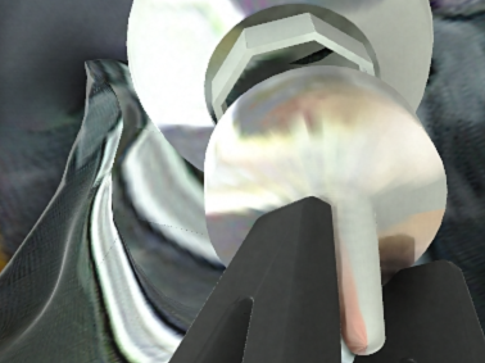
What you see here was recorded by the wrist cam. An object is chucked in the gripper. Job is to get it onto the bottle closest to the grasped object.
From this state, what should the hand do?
Move the object 3 mm nearer to the camera. Then slide it straight on.

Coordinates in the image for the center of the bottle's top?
(300, 114)

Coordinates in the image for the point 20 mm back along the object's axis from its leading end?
(336, 237)

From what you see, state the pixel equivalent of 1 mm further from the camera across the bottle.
4.9

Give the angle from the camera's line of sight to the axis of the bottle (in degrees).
28

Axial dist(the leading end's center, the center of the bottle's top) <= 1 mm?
no

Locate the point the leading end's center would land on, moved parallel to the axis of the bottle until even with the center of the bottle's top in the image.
(306, 126)
